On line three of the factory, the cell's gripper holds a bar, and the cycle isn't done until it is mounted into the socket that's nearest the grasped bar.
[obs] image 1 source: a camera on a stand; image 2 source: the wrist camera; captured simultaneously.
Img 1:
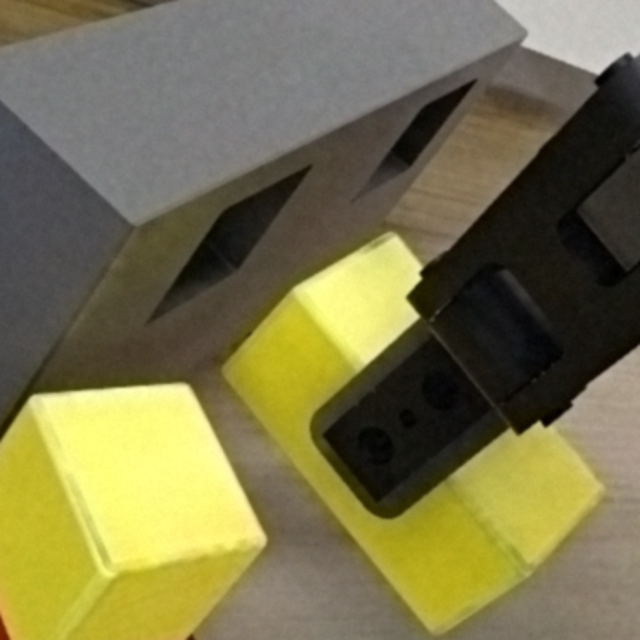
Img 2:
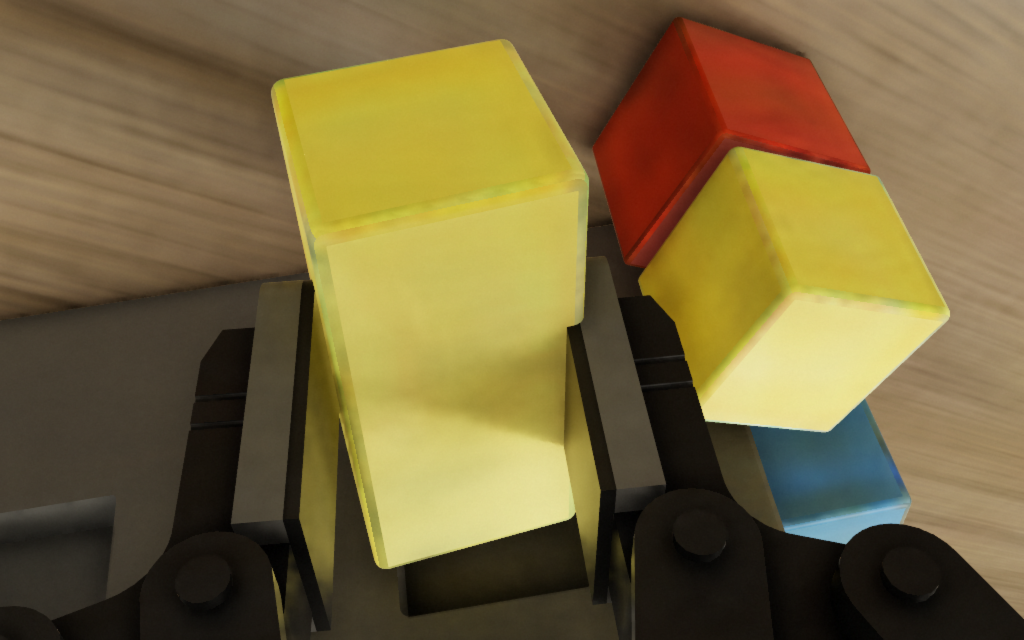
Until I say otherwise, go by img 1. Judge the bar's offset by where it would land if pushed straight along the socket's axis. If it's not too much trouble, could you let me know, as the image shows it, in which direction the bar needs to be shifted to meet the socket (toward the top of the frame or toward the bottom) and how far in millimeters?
Toward the bottom of the frame, 2 mm

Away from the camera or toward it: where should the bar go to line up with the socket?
Toward it

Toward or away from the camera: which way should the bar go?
Toward the camera

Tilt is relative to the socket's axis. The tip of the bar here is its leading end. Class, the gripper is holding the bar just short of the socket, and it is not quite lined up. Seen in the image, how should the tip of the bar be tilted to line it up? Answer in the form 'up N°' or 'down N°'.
down 7°

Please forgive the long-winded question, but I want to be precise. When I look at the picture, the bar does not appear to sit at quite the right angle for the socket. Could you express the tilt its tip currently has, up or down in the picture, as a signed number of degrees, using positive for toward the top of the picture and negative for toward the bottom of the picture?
+7°

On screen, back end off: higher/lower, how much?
Lower, 7°
